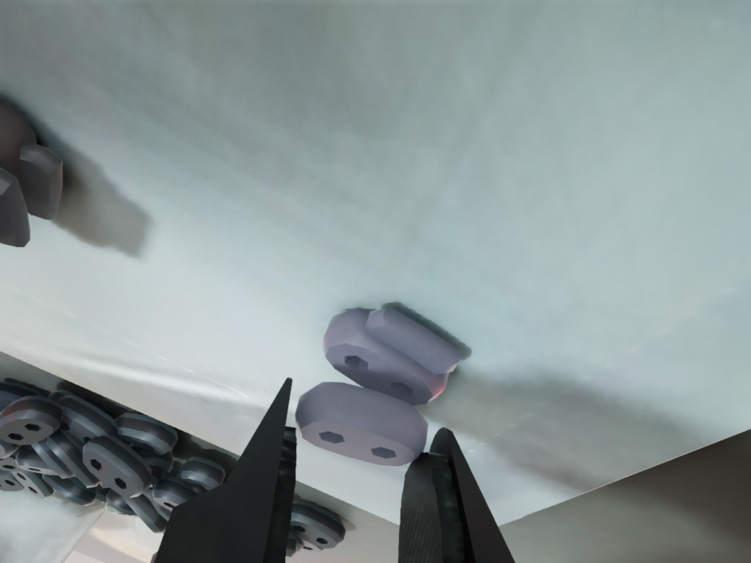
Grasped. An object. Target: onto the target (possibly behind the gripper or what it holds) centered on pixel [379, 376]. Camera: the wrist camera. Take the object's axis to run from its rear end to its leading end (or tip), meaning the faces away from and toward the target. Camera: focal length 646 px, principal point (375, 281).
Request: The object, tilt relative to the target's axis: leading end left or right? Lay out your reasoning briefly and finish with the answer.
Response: Leading end at (365, 405)
10 mm back along its center line: (354, 461)
If it were straight, that would be at (346, 459)
The difference has a component of 8.4 px right
At about 6.27 px/mm, that's 8.4 / 6.27 = 1.3 mm
Its rear end leans asin(1.3 / 10) = 7° that way, so its leading end points left
So: Left
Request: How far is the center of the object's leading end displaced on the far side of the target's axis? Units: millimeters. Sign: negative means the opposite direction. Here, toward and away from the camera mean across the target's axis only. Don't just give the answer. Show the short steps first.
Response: Leading end at (365, 405), target at (379, 376)
Gap along the axis ≈ 2.6 mm
Pushed straight on, it lands at (370, 391)
Its miss has a component of 18.0 px away from the camera
Scale that way ≈ 2.74 px/mm
Offset = 18.0 / 2.74 = 6.6 mm
So: 6.6
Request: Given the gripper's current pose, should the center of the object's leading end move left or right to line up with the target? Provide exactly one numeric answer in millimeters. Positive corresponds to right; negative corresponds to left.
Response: 0.5
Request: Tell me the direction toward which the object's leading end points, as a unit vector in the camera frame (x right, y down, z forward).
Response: [0.16, -0.79, 0.60]
